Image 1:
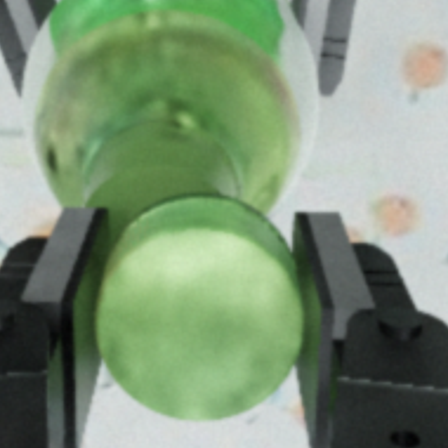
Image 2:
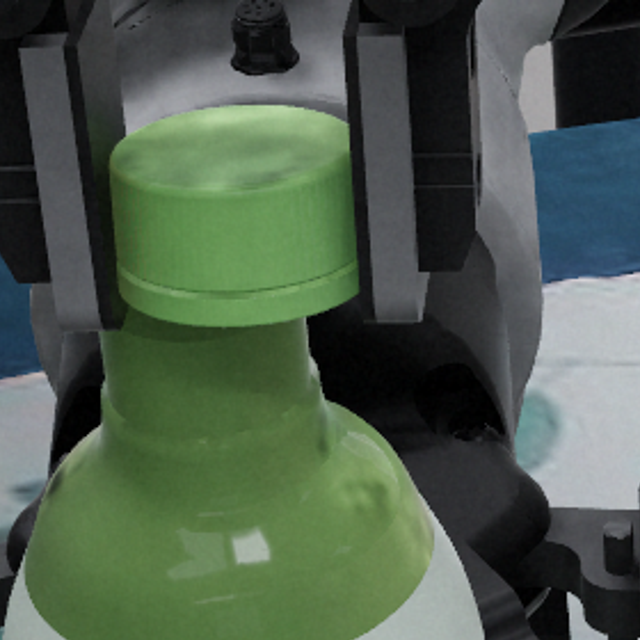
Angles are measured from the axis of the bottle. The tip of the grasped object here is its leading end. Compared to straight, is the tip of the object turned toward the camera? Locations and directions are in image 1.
No

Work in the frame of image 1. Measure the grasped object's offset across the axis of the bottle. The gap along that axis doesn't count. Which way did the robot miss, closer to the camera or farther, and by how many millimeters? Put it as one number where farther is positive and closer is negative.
+6 mm

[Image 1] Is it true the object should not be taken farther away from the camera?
Yes

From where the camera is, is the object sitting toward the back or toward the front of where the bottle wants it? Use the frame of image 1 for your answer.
back

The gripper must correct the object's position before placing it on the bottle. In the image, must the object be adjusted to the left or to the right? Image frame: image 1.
To the left
